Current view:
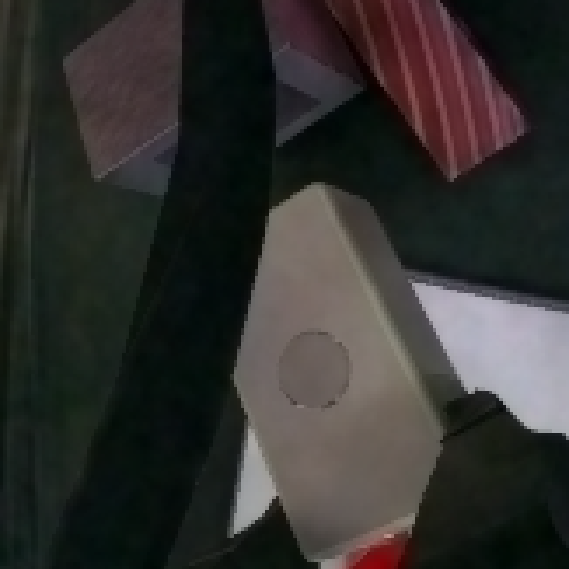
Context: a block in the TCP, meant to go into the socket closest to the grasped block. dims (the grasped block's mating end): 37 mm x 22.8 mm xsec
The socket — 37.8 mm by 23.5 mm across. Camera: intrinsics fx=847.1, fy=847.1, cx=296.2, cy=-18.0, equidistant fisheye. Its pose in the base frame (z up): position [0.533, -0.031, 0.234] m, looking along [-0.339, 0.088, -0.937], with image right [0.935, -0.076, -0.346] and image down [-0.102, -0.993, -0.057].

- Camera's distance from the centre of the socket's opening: 20.5 cm
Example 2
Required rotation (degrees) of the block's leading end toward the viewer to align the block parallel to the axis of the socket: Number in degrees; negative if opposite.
4
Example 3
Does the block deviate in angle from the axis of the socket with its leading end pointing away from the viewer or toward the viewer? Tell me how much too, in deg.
4 degrees away
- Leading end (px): (279, 228)
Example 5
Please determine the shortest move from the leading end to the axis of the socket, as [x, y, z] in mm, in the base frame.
[-1.7, -2.4, -3.2]
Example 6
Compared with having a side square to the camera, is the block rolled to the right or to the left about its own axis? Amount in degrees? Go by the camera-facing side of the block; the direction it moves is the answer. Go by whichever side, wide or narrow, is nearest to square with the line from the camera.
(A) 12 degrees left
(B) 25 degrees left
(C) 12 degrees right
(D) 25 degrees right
B
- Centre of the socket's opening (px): (237, 131)
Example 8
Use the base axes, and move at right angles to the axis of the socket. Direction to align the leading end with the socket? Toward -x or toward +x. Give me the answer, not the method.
-x
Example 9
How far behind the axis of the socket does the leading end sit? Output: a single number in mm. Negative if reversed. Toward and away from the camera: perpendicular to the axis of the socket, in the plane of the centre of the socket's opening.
-4.3
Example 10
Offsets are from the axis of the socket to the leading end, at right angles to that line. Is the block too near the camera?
Yes
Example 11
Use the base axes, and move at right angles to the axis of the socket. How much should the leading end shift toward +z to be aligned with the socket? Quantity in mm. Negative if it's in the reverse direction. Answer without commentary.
-3.2
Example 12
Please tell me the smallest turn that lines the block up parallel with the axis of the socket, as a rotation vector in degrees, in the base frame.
[3, 1, -2]
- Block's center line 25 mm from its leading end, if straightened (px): (321, 329)
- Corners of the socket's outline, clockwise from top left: (149, 160), (272, 76), (323, 101), (208, 177)
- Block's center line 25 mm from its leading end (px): (321, 327)
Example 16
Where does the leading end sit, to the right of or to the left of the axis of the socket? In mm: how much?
0.8 mm right
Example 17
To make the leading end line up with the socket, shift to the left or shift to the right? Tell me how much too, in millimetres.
0.8 mm left
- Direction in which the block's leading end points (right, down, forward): [-0.35, -0.70, 0.62]
